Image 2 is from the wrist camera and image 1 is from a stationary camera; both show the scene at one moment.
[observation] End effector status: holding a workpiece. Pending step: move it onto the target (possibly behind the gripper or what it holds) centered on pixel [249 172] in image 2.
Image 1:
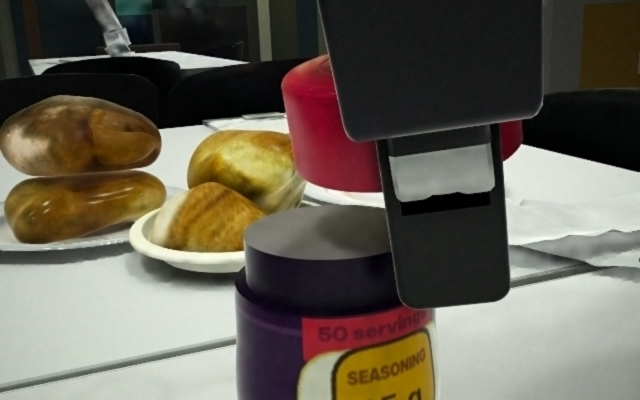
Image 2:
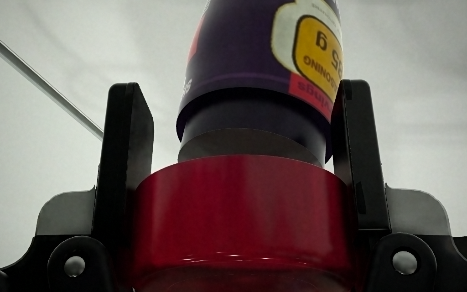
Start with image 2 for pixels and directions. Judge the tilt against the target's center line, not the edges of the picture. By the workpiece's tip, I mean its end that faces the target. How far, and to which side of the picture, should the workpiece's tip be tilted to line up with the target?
8° to the right
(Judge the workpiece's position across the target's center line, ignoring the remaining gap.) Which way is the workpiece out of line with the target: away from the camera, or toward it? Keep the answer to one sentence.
It is out of line toward the camera.
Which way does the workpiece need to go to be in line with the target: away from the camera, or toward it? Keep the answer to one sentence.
It needs to go away from the camera.
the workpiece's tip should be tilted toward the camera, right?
no
